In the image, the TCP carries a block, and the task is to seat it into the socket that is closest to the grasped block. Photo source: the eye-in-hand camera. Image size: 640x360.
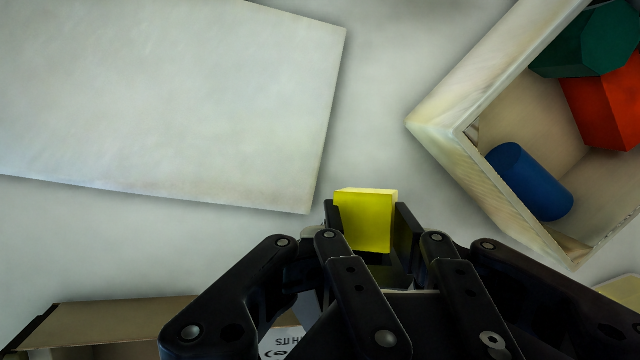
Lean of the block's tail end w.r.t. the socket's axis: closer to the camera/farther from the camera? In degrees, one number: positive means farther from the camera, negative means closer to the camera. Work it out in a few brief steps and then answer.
Leading end at [365, 243]
20 mm back along its center line: [366, 207]
If it were straight, that would be at [368, 209]
The difference has a component of 2.6 px farther from the camera
At about 0.63 px/mm, that's 2.6 / 0.63 = 4.1 mm
Its tail end leans asin(4.1 / 20) = 12° that way, so its leading end points closer to the camera
So: 12
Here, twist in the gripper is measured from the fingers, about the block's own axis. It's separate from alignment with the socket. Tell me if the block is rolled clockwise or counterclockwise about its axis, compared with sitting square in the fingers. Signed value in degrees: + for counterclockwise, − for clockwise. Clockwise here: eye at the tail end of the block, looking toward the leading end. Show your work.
Across its leading end, its midline runs from [339, 240] to [393, 247]
Square in the fingers, that would run from [338, 243] to [392, 244]
So it's rolled about 22° clockwise
So: -22
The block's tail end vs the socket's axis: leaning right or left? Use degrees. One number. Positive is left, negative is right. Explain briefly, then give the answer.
Leading end at [365, 243]
20 mm back along its center line: [366, 207]
If it were straight, that would be at [368, 209]
The difference has a component of 1.9 px left
At about 1.89 px/mm, that's 1.9 / 1.89 = 1.0 mm
Its tail end leans asin(1.0 / 20) = 3° that way, so its leading end points right
So: 3
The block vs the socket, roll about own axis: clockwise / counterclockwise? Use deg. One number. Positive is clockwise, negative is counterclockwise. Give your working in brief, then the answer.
Across its leading end, its midline runs from [339, 240] to [393, 247]
Matched to the socket, that would run from [338, 242] to [392, 245]
So it's rolled about 16° clockwise
So: 16
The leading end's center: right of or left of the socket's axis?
right
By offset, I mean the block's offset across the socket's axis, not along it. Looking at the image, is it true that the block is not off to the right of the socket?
No
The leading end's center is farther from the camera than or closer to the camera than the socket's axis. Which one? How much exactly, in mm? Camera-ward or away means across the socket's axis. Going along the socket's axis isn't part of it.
closer, 6.1 mm
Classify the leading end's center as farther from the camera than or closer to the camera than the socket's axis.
closer
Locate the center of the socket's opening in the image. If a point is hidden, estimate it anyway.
[359, 249]
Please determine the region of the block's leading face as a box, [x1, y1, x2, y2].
[331, 235, 395, 254]
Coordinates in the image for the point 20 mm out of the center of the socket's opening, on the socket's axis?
[361, 216]
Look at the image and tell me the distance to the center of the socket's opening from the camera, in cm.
18.5 cm
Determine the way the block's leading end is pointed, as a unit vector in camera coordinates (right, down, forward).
[-0.03, 1.00, 0.06]
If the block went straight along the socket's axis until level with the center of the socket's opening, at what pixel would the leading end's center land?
[364, 254]
